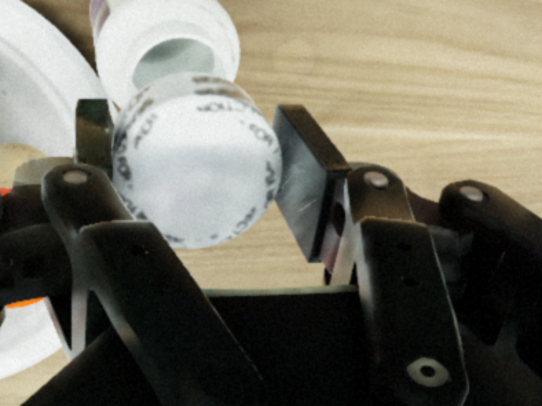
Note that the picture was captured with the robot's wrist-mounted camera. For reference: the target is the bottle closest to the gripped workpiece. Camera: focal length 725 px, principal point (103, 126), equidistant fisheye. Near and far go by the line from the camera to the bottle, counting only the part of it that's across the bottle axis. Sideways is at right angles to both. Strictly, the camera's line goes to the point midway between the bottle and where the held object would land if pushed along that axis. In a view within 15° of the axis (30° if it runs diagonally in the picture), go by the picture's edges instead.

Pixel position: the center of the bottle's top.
(179, 83)
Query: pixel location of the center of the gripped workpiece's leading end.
(186, 143)
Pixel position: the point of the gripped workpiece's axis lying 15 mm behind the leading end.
(197, 172)
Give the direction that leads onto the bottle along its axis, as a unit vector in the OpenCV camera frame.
[-0.06, -0.44, 0.90]
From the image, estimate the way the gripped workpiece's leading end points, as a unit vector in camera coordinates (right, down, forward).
[-0.05, -0.41, 0.91]
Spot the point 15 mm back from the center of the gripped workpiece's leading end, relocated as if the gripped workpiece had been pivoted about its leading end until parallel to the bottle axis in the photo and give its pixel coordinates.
(197, 173)
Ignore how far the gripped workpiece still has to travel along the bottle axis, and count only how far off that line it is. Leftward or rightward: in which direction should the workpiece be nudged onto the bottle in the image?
Rightward
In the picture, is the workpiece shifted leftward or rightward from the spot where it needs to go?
It's shifted leftward.
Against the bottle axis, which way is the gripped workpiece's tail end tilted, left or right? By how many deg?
Right, 1 deg
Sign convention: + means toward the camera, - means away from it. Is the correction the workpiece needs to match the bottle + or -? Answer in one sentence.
The correction is -.
